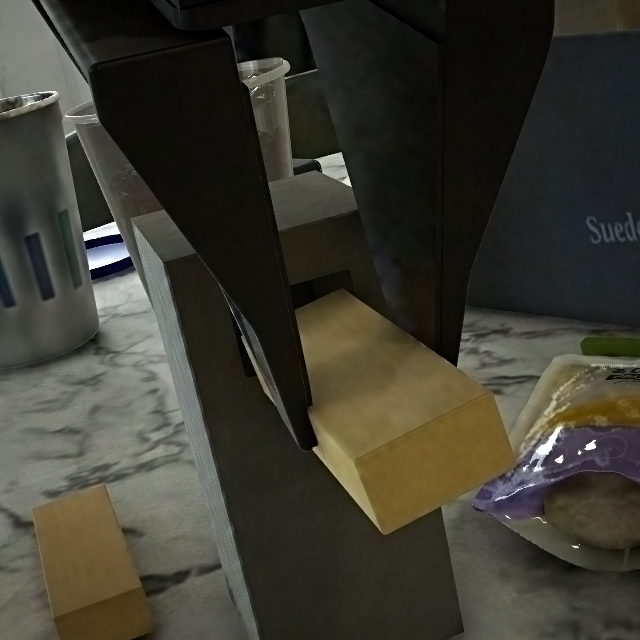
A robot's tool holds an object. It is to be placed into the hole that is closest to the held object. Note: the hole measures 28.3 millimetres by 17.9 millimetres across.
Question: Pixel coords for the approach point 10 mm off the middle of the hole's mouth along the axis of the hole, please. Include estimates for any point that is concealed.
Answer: [310, 335]
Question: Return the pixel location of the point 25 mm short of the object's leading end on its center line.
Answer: [339, 373]
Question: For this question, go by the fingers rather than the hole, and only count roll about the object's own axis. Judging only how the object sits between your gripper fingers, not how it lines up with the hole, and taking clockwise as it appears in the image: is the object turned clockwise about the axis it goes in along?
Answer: No
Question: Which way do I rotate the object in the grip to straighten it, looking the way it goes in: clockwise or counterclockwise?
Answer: clockwise
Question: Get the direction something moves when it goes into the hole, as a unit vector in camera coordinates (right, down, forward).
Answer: [-0.29, -0.26, 0.92]
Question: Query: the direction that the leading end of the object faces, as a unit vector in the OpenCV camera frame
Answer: [-0.30, -0.25, 0.92]
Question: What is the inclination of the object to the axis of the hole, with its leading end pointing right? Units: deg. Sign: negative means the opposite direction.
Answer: -1
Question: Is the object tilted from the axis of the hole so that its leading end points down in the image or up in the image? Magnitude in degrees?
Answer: 0°
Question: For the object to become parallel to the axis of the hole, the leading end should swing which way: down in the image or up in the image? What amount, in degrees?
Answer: 0°
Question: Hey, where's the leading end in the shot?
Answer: [303, 339]
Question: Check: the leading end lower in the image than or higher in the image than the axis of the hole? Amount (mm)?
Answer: 3.0 mm lower
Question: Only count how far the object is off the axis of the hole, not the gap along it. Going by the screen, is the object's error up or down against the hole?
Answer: The error is down on the screen.
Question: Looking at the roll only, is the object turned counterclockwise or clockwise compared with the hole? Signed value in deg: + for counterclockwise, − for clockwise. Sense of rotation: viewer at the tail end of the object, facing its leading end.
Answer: 9
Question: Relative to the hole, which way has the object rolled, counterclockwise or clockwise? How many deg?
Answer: 9° counterclockwise
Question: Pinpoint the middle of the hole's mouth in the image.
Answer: [297, 323]
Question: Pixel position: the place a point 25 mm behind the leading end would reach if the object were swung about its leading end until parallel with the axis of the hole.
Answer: [337, 374]
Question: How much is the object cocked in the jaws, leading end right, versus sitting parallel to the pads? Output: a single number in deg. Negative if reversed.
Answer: 1
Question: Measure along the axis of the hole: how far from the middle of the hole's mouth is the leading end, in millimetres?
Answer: 2.7 mm
